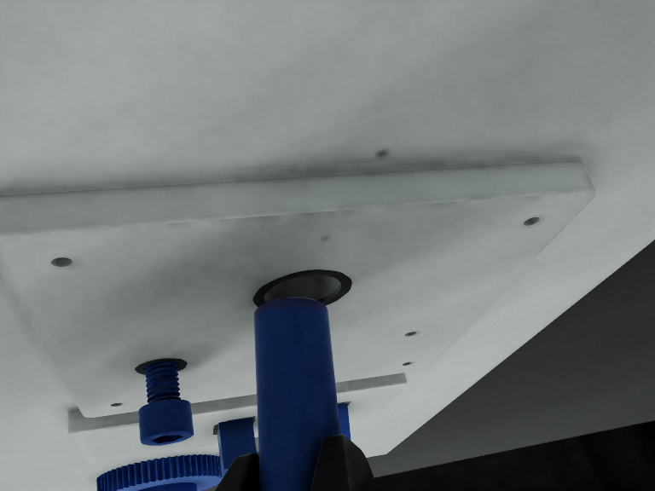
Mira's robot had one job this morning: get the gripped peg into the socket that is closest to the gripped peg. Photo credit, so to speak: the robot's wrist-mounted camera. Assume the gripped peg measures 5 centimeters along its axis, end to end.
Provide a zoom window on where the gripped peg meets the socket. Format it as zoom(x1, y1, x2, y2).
zoom(140, 201, 430, 491)
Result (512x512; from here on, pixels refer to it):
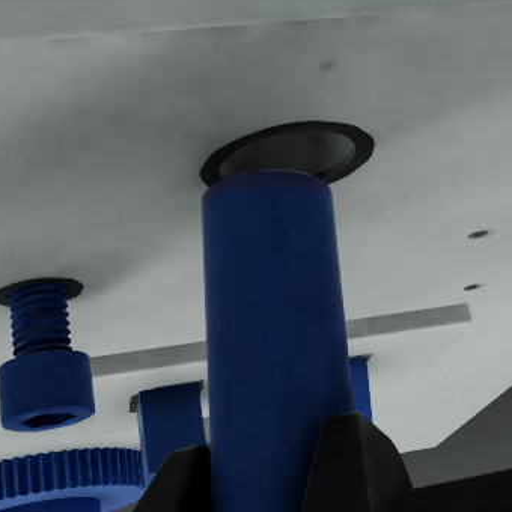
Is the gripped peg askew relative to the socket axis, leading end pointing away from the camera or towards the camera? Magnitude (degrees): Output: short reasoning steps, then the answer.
If it were straight, the gripped peg would be seen about 68° from end-on
It's seen about 65° from end-on
Its back end leans 68 - 65 = 3° towards the camera, so its leading end points away from the camera
Answer: 3° away
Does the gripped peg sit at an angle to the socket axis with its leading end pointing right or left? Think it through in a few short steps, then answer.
Leading end at [266, 195]
30 mm back along its center line: [281, 446]
If it were straight, that would be at [312, 445]
The difference has a component of 30.3 px left
At about 9.16 px/mm, that's 30.3 / 9.16 = 3.3 mm
Its back end leans asin(3.3 / 30) = 6° that way, so its leading end points right
Answer: right
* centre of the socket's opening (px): [287, 161]
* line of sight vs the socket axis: 67°
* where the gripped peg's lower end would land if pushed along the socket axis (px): [261, 165]
